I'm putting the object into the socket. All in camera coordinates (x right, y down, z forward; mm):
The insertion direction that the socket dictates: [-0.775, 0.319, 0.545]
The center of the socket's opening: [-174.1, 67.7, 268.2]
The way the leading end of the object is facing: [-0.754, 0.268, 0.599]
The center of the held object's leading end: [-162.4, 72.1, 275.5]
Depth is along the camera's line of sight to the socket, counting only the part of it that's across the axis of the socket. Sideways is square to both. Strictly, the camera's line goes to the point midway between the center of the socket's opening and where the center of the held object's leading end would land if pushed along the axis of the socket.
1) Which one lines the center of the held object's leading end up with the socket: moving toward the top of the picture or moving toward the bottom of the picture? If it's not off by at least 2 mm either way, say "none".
Up
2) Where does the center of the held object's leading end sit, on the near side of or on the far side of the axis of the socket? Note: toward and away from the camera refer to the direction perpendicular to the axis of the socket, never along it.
Far side
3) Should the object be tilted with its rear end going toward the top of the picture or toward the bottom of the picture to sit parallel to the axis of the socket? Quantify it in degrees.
2° up
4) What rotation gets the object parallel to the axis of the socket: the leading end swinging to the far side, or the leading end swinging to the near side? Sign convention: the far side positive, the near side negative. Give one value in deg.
-4
